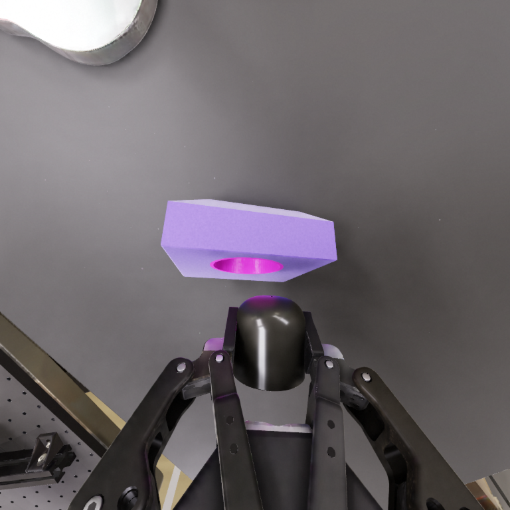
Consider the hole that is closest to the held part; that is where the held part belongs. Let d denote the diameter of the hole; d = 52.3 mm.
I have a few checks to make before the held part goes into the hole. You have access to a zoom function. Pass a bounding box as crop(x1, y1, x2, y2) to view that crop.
crop(190, 210, 380, 400)
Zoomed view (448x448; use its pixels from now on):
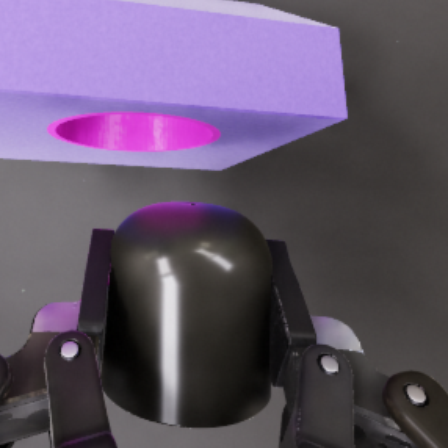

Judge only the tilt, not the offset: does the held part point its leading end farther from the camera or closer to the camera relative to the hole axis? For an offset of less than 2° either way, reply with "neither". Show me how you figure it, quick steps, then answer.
If it were straight, the held part would be seen about 85° from end-on
It's seen about 96° from end-on
Its back end leans 96 - 85 = 11° farther from the camera, so its leading end points closer to the camera
So: closer

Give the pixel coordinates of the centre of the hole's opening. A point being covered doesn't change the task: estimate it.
[134, 135]

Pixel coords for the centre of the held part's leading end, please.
[190, 203]

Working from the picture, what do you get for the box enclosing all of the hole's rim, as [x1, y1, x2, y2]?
[55, 114, 212, 150]

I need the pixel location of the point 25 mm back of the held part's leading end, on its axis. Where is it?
[187, 284]

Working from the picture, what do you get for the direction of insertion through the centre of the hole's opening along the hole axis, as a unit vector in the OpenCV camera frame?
[0.02, -0.96, 0.28]

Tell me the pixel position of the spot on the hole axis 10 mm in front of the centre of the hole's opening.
[133, 164]

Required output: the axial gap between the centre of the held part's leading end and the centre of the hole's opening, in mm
22.4

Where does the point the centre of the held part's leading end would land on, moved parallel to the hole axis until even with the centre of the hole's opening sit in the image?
[190, 135]

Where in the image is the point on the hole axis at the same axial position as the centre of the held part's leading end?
[132, 202]
